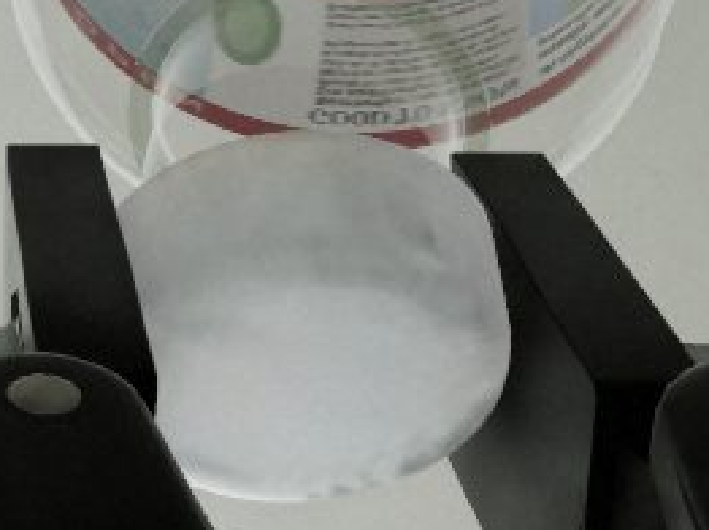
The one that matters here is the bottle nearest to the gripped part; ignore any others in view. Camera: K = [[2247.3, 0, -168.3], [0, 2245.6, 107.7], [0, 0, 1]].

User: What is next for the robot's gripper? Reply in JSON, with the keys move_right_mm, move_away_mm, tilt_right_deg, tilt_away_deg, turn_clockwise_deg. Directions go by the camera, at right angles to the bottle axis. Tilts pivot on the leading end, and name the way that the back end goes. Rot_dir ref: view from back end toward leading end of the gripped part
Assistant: {"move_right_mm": -0.5, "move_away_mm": -0.4, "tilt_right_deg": -14, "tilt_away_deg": -13, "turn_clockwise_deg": 0}
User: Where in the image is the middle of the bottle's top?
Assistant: [291, 196]
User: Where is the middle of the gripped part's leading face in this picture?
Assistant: [287, 264]
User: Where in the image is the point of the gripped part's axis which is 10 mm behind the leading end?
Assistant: [303, 375]
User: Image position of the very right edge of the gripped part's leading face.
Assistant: [488, 264]
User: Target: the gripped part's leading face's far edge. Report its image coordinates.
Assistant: [253, 386]
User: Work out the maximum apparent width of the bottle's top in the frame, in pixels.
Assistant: 308
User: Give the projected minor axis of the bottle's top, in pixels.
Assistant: 250
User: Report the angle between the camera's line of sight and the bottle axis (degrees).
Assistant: 33
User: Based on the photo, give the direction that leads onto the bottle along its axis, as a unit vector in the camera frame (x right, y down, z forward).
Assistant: [0.27, -0.51, 0.82]
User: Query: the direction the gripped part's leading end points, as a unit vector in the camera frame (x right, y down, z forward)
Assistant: [0.03, -0.71, 0.70]
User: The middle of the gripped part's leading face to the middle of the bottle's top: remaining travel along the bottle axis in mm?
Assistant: 8.2 mm
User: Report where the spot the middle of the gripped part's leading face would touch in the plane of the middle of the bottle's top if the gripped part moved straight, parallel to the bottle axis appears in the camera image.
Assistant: [297, 202]
